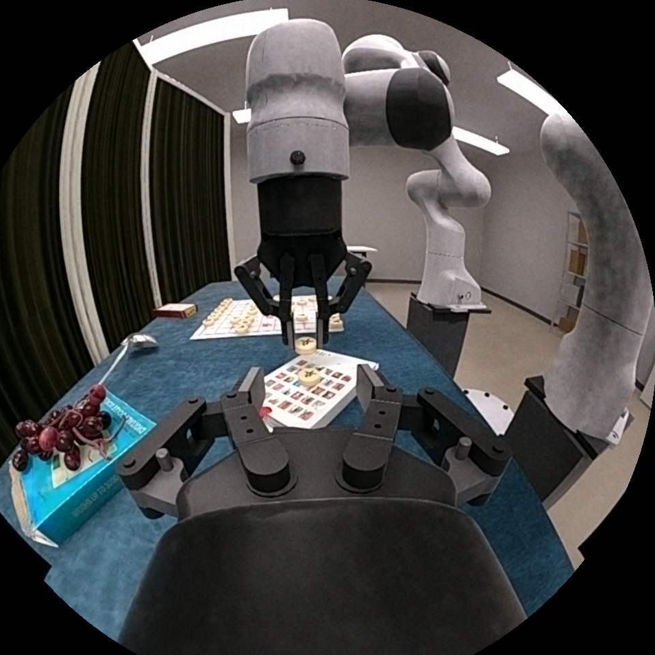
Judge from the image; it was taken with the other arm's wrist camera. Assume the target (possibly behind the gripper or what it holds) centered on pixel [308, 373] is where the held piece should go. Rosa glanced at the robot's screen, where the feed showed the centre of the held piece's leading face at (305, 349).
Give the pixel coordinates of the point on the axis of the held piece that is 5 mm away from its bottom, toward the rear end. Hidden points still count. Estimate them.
(305, 345)
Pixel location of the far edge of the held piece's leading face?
(305, 344)
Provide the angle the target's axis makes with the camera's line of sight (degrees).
57.4
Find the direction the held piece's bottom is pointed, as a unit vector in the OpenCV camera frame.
[0.03, 0.86, 0.51]
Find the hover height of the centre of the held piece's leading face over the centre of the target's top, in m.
0.0217
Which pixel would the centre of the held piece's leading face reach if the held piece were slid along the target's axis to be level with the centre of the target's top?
(306, 366)
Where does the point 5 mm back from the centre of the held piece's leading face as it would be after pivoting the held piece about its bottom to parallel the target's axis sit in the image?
(305, 345)
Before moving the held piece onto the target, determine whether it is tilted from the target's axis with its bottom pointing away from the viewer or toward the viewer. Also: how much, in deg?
4.9° away
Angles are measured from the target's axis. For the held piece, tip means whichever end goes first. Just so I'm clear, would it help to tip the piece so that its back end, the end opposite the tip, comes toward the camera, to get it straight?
No
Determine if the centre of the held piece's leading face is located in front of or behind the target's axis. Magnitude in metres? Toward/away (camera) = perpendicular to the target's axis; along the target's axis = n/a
0.0168 m behind
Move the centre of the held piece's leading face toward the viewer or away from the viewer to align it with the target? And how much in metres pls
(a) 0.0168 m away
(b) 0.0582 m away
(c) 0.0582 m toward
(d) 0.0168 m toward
d
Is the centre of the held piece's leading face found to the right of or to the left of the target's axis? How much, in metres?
0.0025 m left
